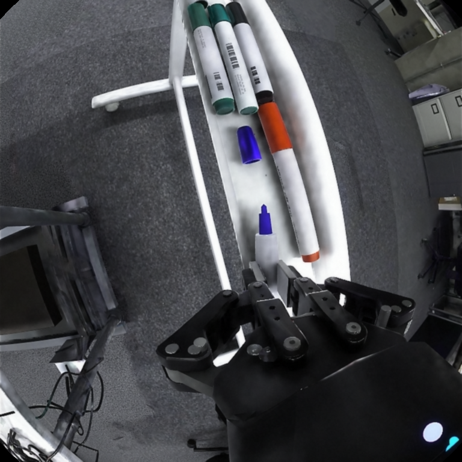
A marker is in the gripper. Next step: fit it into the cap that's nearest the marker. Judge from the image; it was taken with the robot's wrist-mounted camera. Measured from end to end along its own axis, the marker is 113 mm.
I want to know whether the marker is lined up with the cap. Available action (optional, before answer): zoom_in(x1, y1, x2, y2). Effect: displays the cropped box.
zoom_in(210, 140, 330, 260)
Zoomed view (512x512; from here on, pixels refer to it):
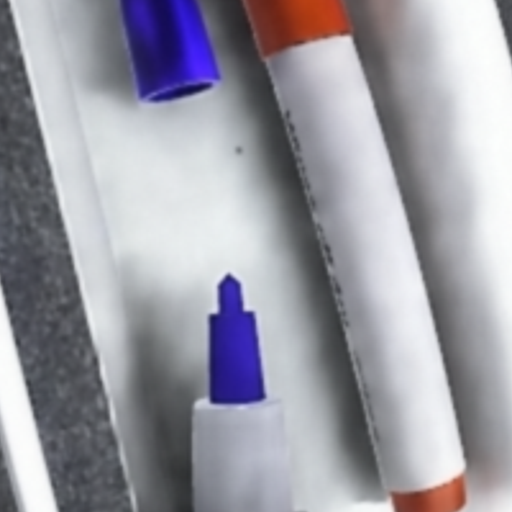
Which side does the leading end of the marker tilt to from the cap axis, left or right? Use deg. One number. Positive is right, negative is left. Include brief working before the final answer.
Leading end at [228, 272]
30 mm back along its center line: [240, 444]
If it were straight, that would be at [265, 440]
The difference has a component of 25.4 px left
At about 5.67 px/mm, that's 25.4 / 5.67 = 4.5 mm
Its tail end leans asin(4.5 / 30) = 9° that way, so its leading end points right
Answer: 9
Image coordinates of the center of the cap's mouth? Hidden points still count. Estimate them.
[180, 92]
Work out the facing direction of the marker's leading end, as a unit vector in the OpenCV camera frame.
[-0.09, -0.99, -0.14]
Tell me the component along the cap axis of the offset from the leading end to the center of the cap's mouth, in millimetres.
33.3 mm
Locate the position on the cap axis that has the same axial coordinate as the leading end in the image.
[224, 271]
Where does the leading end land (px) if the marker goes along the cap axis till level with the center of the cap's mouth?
[182, 84]
